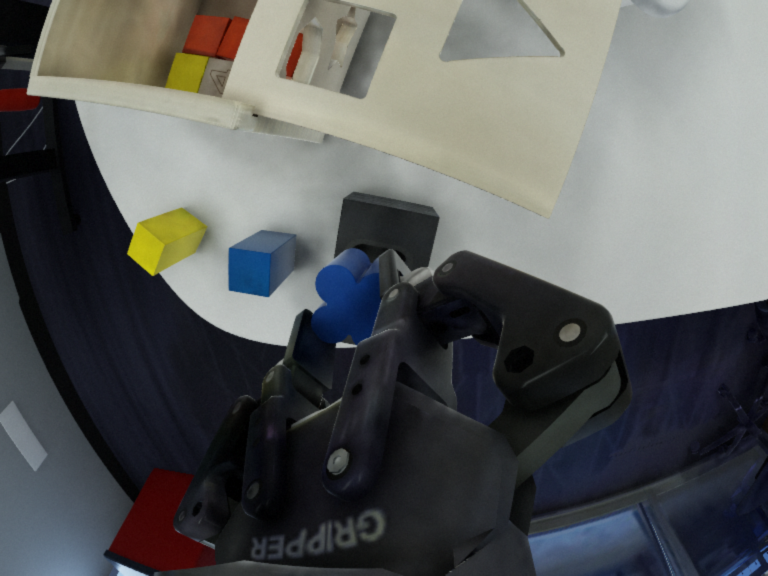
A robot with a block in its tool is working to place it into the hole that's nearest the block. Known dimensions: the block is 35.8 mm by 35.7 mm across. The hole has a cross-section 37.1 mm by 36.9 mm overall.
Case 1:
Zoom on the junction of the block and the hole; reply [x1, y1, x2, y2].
[290, 200, 440, 350]
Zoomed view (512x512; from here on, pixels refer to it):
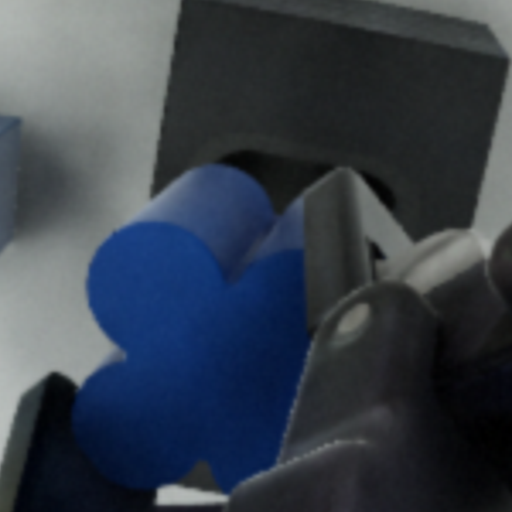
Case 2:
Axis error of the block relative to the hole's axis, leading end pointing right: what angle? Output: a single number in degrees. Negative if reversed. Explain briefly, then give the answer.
Leading end at (266, 289)
30 mm back along its center line: (230, 352)
If it were straight, that would be at (246, 368)
The difference has a component of 18.5 px left
At about 7.71 px/mm, that's 18.5 / 7.71 = 2.4 mm
Its back end leans asin(2.4 / 30) = 5° that way, so its leading end points right
Answer: 5
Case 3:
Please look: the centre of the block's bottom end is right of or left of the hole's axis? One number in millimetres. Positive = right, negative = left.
-2.7
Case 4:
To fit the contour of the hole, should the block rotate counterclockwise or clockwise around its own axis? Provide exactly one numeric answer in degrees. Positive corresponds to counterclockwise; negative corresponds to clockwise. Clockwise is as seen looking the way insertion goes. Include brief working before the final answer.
Across its leading end, its midline runs from (153, 267) to (380, 312)
Matched to the hole, that would run from (154, 264) to (379, 314)
So it's rolled about 1° counterclockwise
Answer: -1
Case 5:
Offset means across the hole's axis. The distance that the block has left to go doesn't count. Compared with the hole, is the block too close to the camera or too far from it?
Too close
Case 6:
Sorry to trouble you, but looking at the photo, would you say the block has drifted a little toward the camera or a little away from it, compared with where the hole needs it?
toward
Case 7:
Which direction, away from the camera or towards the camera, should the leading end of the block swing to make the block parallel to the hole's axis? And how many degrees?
towards, 3°
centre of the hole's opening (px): (289, 257)
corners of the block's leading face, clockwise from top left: (169, 154), (402, 198), (359, 418), (139, 373)
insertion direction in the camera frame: [0.04, -0.35, 0.94]
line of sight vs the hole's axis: 19°
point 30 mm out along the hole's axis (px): (277, 317)
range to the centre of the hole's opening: 22.3 cm
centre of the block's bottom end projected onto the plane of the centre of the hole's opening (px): (283, 220)
